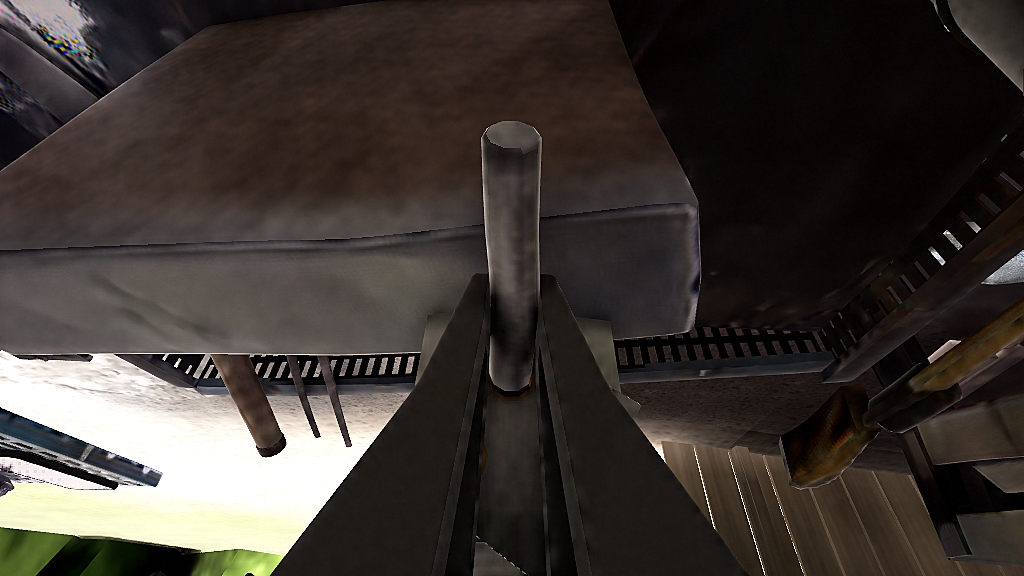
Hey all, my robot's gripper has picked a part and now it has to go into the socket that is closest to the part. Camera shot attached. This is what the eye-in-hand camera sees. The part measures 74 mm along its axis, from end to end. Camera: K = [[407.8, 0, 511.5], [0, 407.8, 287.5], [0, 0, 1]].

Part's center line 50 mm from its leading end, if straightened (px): (516, 294)
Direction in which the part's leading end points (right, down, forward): [-0.02, 0.61, 0.80]
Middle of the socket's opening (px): (510, 376)
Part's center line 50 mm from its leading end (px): (514, 253)
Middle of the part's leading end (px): (510, 374)
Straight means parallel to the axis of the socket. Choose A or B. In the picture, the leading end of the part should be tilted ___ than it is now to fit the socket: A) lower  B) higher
B
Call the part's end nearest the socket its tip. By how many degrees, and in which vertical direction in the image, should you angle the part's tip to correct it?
10.1° up
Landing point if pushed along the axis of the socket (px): (510, 378)
